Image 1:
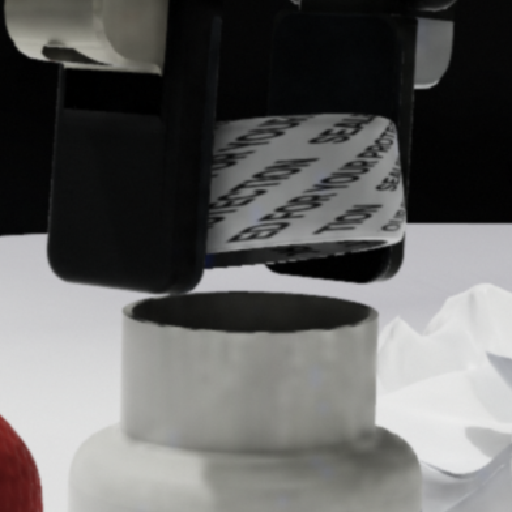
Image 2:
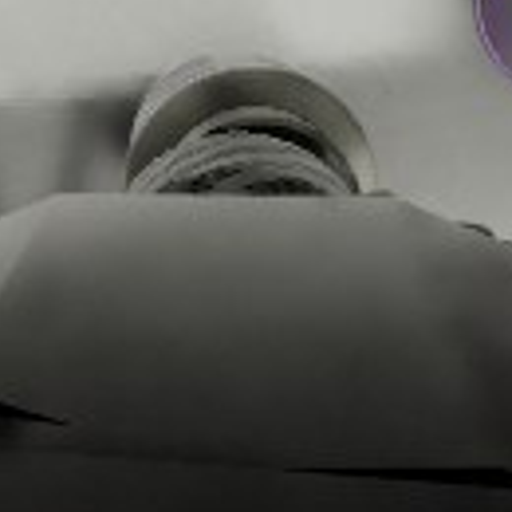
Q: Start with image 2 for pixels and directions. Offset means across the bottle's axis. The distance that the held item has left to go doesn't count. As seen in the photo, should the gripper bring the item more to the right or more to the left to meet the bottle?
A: It should bring it more to the right.
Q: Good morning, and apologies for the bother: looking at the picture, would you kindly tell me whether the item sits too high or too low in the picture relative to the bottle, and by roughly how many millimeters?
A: Too low, by 3.1 mm
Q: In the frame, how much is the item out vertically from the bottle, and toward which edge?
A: 3.1 mm, toward the bottom edge
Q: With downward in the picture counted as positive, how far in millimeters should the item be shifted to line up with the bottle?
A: -3.1 mm
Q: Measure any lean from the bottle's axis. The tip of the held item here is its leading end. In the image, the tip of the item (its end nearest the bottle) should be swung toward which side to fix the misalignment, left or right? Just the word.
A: left
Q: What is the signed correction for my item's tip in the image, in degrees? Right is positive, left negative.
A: -3°
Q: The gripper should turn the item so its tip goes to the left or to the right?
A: So the tip goes to the left.
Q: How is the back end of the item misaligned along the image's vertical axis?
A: Tilted down
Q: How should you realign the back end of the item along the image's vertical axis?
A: Tilt it up
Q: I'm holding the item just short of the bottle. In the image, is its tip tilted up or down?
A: Up
